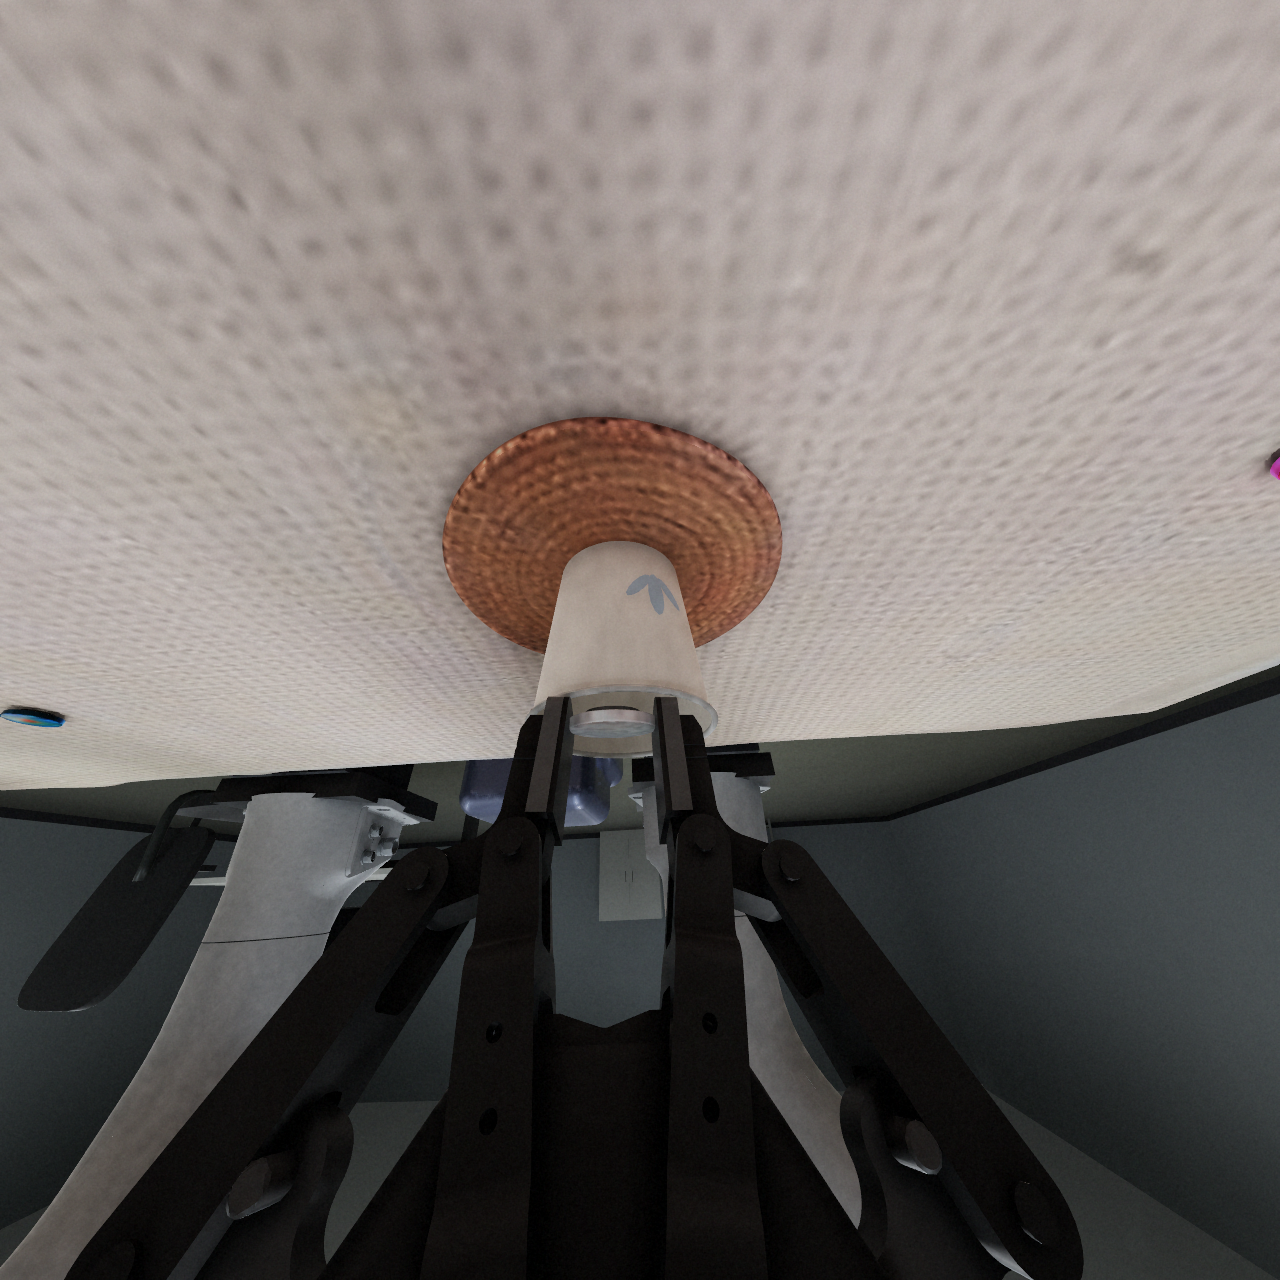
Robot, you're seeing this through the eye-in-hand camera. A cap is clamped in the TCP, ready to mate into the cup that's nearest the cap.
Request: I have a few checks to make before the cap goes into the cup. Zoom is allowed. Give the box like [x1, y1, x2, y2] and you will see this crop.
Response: [330, 430, 810, 910]
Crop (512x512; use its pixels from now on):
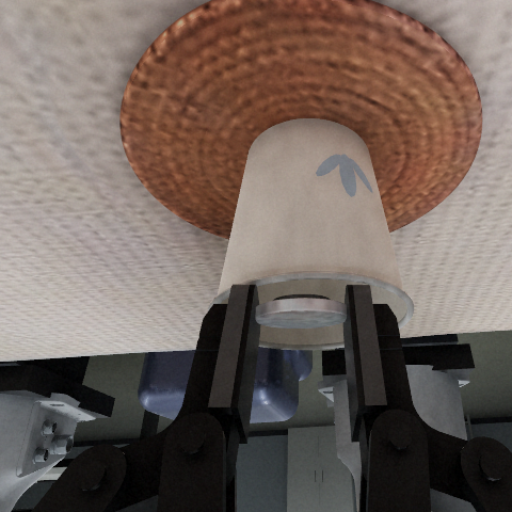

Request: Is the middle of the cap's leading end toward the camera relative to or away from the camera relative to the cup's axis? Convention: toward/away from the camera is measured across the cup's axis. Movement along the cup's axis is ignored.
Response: toward

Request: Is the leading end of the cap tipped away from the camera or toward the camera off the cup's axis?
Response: toward

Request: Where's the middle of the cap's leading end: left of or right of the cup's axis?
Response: left

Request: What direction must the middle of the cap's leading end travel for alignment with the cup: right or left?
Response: right

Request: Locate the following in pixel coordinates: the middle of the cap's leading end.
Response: (301, 300)

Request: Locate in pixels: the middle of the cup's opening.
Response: (312, 321)

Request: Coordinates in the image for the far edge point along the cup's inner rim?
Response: (311, 349)

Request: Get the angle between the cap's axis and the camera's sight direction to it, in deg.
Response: 77°

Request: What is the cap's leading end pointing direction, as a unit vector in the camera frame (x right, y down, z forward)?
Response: [-0.03, -0.92, 0.40]

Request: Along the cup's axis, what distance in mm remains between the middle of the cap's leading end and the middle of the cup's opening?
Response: 2.4 mm

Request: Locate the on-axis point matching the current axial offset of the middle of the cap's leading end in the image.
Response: (312, 327)
